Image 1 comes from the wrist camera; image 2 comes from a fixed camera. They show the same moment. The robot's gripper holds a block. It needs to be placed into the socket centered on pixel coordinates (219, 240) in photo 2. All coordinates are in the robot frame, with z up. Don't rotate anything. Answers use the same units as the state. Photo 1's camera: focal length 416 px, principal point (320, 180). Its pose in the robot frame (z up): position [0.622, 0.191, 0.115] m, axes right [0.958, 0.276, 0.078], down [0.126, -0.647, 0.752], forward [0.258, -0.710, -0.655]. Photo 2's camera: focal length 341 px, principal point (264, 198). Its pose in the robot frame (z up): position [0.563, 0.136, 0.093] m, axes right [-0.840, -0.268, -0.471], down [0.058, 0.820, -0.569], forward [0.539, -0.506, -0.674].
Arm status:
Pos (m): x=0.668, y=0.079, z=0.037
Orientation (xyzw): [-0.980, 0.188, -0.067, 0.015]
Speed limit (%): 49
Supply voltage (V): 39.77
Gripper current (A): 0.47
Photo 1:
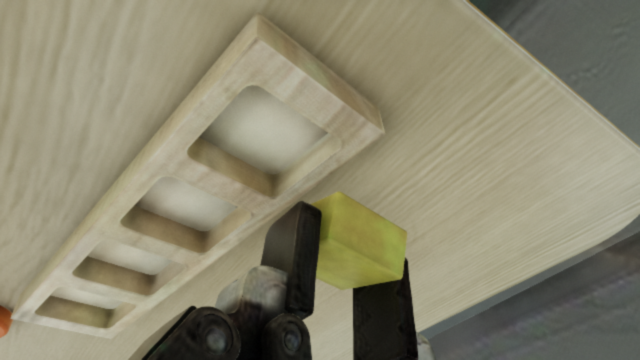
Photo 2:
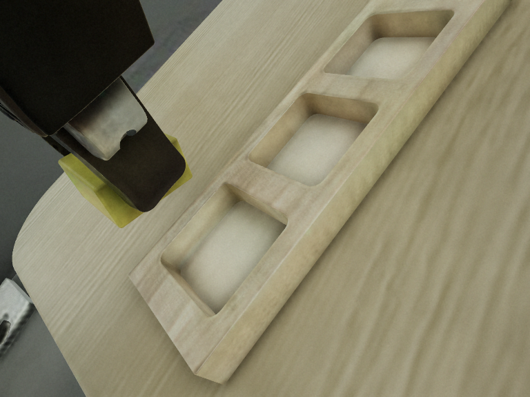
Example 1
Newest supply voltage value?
39.77 V
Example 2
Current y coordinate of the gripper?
0.079 m
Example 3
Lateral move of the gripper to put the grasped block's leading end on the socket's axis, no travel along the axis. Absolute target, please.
x=0.637, y=0.091, z=0.037
